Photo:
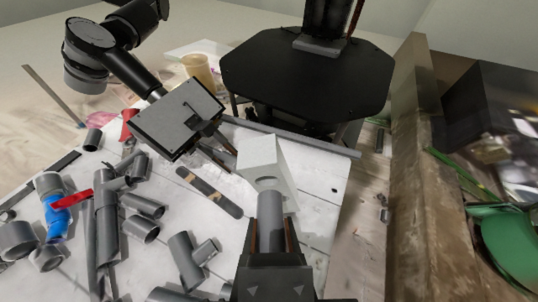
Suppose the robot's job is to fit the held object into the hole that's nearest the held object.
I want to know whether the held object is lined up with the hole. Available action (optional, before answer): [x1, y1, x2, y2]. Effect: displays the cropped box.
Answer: [200, 140, 330, 270]
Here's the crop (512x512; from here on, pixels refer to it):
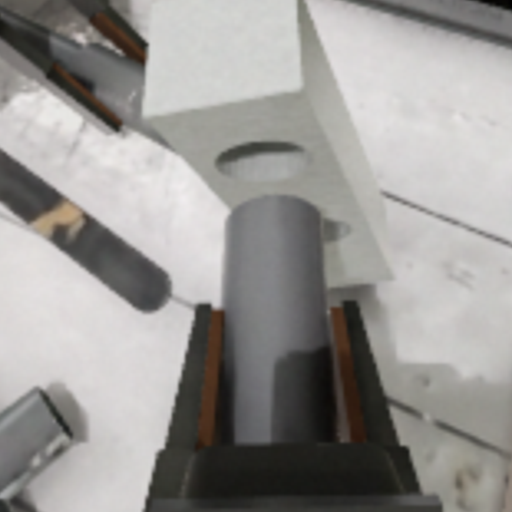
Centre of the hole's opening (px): [264, 162]
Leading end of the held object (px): [273, 223]
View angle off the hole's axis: 65 degrees

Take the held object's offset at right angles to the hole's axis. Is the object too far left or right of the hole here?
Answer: right

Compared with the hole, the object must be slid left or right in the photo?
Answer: Left
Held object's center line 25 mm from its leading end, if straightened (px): [277, 315]

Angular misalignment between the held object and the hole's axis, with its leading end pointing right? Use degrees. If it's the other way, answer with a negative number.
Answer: 0
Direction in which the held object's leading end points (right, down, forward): [-0.02, -0.63, 0.78]
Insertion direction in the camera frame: [-0.04, -0.81, 0.58]

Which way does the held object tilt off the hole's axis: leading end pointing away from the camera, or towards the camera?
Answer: Away

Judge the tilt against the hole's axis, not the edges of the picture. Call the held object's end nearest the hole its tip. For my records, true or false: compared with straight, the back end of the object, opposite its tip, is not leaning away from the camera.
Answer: True

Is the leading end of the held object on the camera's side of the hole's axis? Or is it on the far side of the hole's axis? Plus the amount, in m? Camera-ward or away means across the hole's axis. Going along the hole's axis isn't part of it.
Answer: Hard to tell from this view: probably between 0.004 m to the camera's side and 0.006 m to the far side. I'd look again from closer, or from another side.
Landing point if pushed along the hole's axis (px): [271, 167]
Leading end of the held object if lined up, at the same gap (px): [265, 219]
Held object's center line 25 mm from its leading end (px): [276, 305]
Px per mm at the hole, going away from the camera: 1.5
